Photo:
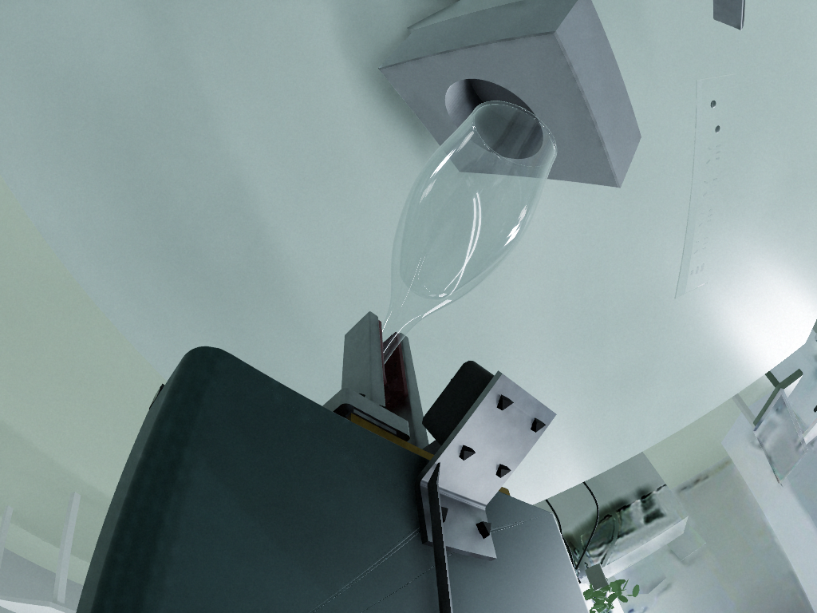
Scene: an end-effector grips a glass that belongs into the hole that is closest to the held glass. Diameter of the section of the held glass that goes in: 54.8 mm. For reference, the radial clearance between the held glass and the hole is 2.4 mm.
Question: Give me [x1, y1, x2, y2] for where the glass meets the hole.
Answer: [250, 0, 700, 450]
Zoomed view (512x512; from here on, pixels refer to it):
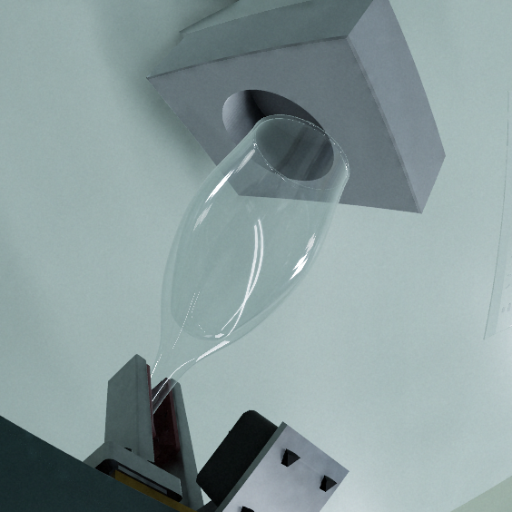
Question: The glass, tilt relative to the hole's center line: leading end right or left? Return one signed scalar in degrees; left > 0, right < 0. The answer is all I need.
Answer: 0
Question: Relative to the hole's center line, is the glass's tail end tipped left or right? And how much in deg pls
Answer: 0°
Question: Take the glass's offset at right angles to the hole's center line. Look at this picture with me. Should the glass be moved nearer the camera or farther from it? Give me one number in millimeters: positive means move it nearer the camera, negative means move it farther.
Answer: -8 mm
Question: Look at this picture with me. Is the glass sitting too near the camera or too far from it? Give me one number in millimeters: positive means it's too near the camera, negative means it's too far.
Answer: +8 mm
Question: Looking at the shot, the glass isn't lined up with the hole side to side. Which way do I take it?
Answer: Left
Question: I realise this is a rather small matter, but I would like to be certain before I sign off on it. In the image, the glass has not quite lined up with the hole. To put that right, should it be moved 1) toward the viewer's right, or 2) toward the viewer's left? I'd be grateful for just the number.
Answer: 2
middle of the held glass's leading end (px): (300, 154)
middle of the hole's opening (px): (276, 137)
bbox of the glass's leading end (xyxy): [253, 113, 350, 191]
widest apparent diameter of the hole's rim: 125 px
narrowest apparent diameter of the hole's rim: 71 px
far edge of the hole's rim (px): (259, 165)
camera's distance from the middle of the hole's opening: 23.9 cm
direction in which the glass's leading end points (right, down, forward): [0.52, -0.84, 0.16]
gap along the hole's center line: 6 mm
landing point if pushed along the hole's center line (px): (306, 145)
